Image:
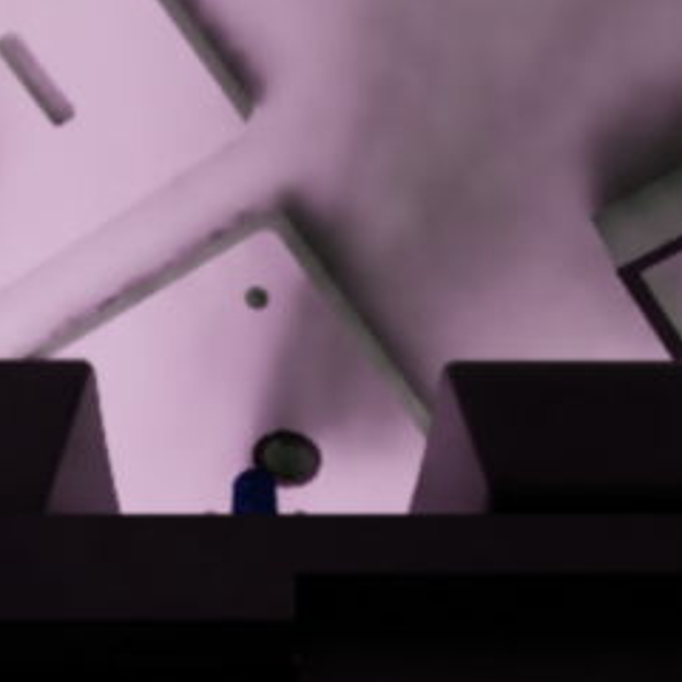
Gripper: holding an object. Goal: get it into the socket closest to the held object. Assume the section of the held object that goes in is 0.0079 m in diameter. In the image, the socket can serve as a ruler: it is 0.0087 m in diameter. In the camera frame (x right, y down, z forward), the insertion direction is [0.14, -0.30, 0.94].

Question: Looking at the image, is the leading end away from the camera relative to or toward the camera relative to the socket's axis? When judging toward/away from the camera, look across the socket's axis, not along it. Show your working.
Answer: Leading end at (254, 488), socket at (286, 459)
Gap along the axis ≈ 4.0 mm
Pushed straight in, it lands at (257, 473)
Its miss has a component of 20.3 px away from the camera
Scale that way ≈ 4.62 px/mm
Offset = 20.3 / 4.62 = 4.4 mm
=> Away

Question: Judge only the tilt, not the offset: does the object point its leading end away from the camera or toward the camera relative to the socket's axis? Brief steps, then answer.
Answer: If it were straight, the object would be seen about 39° from end-on
It's seen about 28° from end-on
Its tail end leans 39 - 28 = 11° toward the camera, so its leading end points away from the camera
=> Away

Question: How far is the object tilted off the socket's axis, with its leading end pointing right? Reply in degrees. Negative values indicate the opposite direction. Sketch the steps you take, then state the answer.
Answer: Leading end at (254, 488)
10 mm back along its center line: (254, 517)
If it were straight, that would be at (245, 527)
The difference has a component of 7.0 px right
At about 5.98 px/mm, that's 7.0 / 5.98 = 1.2 mm
Its tail end leans asin(1.2 / 10) = 7° that way, so its leading end points left
=> -7
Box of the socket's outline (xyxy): [262, 439, 311, 480]
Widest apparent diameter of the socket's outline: 49 px
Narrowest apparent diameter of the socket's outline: 40 px
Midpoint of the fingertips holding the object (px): (250, 533)
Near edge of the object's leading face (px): (258, 467)
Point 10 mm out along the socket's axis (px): (280, 496)
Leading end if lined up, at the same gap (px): (284, 473)
